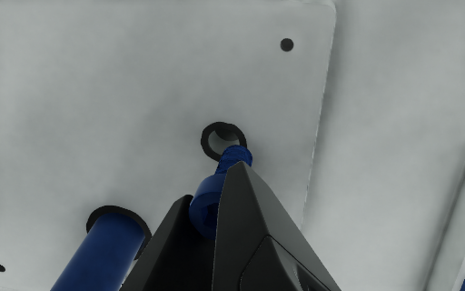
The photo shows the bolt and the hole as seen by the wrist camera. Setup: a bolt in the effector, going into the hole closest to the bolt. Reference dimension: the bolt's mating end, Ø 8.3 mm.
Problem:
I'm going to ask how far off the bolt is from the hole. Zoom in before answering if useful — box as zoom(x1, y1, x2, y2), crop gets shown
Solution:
zoom(170, 100, 290, 220)
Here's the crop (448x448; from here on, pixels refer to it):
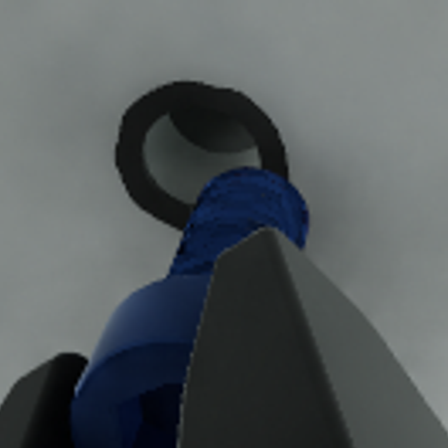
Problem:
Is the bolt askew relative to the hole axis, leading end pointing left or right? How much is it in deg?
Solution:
right, 1°
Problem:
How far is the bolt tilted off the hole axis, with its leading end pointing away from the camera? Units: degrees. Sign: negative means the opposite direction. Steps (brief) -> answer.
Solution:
Leading end at [252, 215]
20 mm back along its center line: [202, 362]
If it were straight, that would be at [205, 370]
The difference has a component of 7.1 px towards the camera
At about 13.42 px/mm, that's 7.1 / 13.42 = 0.5 mm
Its back end leans asin(0.5 / 20) = 1° that way, so its leading end points away from the camera
So: 1
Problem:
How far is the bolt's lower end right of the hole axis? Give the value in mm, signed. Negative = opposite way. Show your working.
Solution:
Leading end at [252, 215], hole at [200, 160]
Gap along the axis ≈ 4.5 mm
Pushed straight in, it lands at [261, 186]
Its miss has a component of 65.5 px right
Scale that way ≈ 13.58 px/mm
Offset = 65.5 / 13.58 = 4.8 mm
So: 4.8
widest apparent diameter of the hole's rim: 120 px
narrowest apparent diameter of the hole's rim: 104 px
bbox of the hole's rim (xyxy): [142, 107, 259, 212]
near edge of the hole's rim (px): [217, 109]
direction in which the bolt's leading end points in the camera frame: [0.16, -0.43, 0.89]
